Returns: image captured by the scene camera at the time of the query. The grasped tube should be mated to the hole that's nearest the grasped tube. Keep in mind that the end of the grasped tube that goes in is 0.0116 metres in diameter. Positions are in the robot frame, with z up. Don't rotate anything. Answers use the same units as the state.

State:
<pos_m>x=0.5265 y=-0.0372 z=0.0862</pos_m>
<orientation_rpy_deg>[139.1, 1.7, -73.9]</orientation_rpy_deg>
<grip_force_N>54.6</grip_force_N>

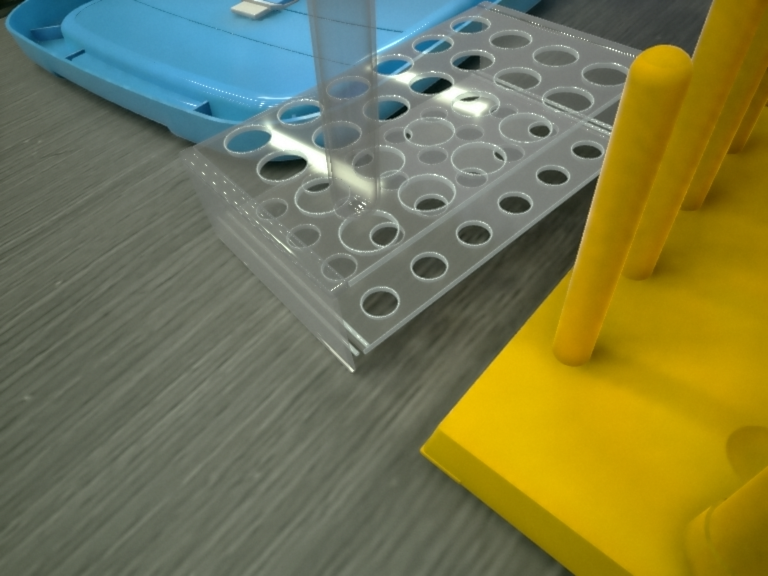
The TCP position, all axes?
x=0.5265 y=-0.0372 z=0.0862

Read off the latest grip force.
54.6 N

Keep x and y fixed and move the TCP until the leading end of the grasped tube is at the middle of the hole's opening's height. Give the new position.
x=0.5265 y=-0.0372 z=0.0852

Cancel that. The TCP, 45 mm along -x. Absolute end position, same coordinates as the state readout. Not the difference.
x=0.4815 y=-0.0372 z=0.0862
